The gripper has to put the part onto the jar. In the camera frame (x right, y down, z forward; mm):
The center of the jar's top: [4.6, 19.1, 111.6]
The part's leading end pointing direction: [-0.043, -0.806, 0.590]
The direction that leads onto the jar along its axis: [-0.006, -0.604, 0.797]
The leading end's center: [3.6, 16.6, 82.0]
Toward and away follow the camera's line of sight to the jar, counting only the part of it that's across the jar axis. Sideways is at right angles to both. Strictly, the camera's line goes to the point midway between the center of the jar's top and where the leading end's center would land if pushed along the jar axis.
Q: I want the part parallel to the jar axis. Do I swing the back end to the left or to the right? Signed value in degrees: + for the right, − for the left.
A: -1.1

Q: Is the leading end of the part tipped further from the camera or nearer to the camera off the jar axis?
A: Nearer

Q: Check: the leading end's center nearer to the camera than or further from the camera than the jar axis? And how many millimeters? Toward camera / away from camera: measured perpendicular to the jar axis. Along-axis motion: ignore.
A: Nearer, 19.9 mm
